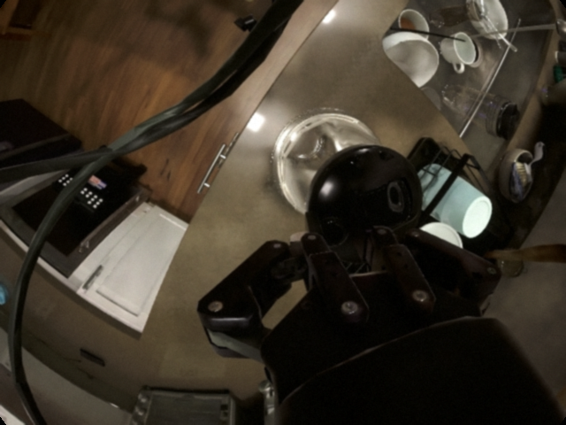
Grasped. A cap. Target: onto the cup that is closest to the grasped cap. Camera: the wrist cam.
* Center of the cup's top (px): (338, 174)
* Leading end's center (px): (365, 204)
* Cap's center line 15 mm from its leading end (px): (372, 210)
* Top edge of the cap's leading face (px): (370, 143)
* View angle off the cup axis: 22°
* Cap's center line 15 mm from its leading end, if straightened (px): (372, 212)
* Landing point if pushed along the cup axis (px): (361, 199)
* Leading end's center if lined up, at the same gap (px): (341, 178)
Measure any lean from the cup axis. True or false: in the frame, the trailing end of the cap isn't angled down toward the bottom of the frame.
True
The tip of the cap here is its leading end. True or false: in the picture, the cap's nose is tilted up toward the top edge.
False
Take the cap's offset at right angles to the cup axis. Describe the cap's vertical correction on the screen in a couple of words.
Move it up
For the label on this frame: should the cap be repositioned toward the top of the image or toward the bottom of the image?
Top
